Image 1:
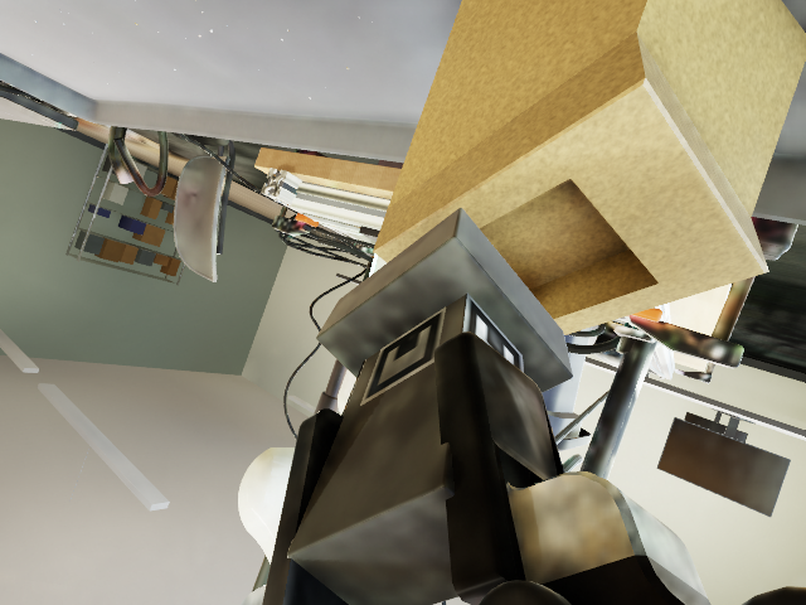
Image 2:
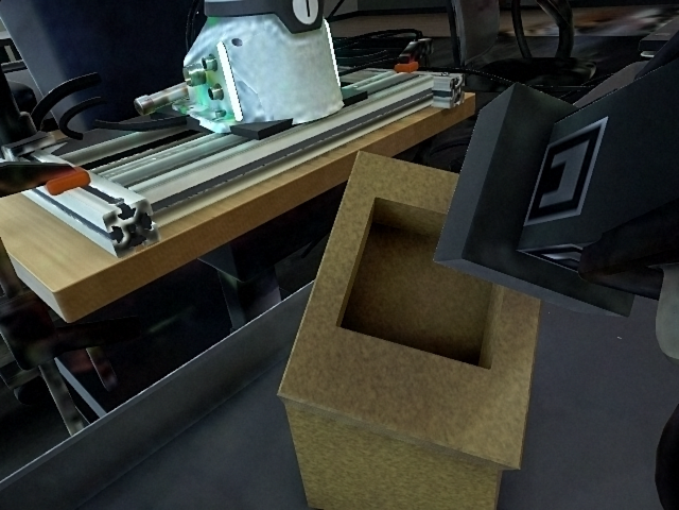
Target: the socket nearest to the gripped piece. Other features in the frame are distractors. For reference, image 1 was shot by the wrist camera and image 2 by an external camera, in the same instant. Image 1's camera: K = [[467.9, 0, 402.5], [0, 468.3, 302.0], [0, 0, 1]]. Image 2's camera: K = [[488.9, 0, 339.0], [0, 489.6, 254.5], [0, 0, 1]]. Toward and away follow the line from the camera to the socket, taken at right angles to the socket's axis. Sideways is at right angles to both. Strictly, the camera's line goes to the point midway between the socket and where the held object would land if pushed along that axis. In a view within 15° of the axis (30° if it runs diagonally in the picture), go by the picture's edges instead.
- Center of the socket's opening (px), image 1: (542, 267)
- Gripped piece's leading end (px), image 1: (447, 315)
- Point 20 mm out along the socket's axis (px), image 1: (540, 323)
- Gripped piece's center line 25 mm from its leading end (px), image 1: (437, 374)
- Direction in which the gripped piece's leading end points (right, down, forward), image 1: [0.17, -0.49, 0.86]
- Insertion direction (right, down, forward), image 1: [0.21, -0.78, 0.59]
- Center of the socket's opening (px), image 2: (428, 276)
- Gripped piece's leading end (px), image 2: (528, 211)
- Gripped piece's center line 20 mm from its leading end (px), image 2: (577, 199)
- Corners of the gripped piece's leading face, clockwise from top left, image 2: (479, 109), (618, 165), (577, 312), (431, 261)
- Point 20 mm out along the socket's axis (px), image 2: (440, 248)
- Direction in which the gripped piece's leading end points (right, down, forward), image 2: [-0.15, 0.05, 0.99]
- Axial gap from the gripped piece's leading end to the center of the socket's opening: 24.3 mm
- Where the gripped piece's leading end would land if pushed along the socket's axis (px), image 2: (501, 250)
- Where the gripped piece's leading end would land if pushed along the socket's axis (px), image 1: (460, 248)
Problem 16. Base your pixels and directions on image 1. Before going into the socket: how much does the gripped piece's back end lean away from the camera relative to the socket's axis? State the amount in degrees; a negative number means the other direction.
-23
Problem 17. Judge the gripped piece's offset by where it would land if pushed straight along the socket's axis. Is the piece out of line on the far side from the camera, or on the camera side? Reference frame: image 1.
On the camera side, 4.8 mm.
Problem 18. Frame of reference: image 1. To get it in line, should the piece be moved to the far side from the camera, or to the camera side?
To the far side from the camera, 4.8 mm.
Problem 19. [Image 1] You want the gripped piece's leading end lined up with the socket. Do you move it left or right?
Right
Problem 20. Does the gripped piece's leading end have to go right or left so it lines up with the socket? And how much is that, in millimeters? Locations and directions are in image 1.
23.8 mm right
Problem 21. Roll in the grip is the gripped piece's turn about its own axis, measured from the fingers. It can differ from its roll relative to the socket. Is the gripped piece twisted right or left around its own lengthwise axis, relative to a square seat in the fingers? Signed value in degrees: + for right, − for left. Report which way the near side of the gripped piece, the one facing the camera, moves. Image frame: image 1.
-1
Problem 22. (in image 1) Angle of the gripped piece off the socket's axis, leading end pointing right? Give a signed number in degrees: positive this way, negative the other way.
-3
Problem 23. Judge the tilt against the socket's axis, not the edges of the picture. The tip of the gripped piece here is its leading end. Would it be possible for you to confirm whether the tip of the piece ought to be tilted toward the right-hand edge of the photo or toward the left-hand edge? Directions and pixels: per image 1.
It ought to be tilted toward the right-hand edge.
